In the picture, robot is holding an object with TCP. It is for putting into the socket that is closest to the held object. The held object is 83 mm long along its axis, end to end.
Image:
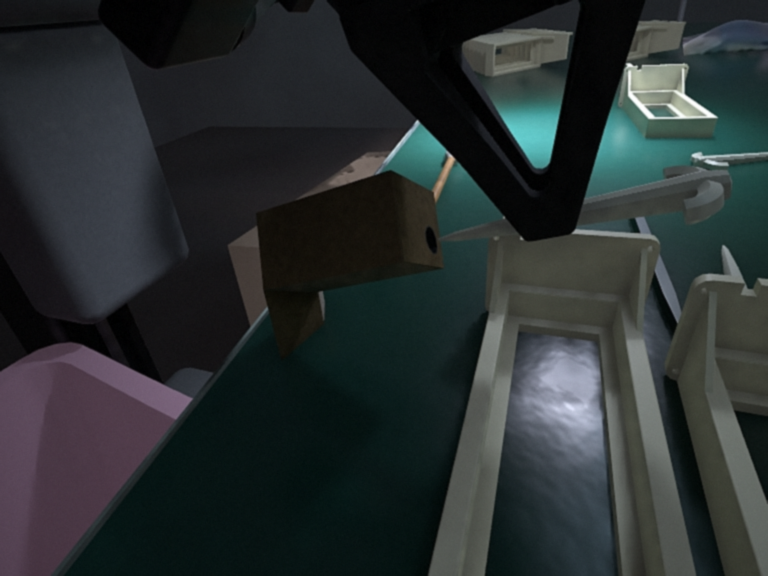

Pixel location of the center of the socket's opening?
[431, 240]
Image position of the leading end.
[438, 239]
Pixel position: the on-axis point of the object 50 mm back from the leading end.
[594, 209]
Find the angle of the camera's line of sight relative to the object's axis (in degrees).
71°
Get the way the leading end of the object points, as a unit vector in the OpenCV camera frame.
[-0.88, 0.13, 0.46]
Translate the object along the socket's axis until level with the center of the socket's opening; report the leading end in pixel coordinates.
[433, 241]
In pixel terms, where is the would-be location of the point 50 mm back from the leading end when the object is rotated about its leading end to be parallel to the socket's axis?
[593, 205]
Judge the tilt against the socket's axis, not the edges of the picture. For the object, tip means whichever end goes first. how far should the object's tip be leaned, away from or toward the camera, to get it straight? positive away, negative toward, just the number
+2°
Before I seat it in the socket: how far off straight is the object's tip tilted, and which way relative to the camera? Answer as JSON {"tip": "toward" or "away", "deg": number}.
{"tip": "toward", "deg": 2}
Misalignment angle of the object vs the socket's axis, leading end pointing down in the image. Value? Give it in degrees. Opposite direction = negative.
-1
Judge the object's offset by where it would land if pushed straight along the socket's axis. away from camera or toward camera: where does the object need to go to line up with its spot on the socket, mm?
toward camera, 1.6 mm
